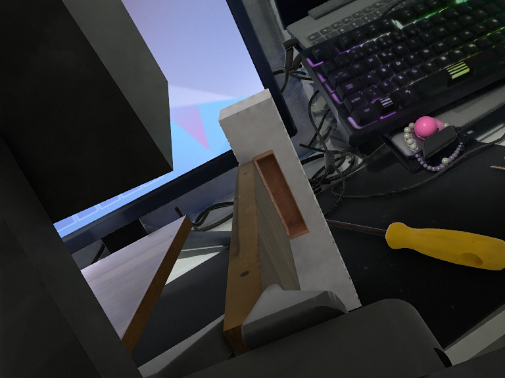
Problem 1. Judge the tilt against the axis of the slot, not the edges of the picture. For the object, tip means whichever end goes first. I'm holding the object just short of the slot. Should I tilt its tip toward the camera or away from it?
Toward the camera.
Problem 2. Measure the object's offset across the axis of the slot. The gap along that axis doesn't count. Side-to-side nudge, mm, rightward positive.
14 mm
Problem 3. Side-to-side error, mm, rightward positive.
-14 mm
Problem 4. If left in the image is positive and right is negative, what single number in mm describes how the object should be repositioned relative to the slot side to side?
-14 mm
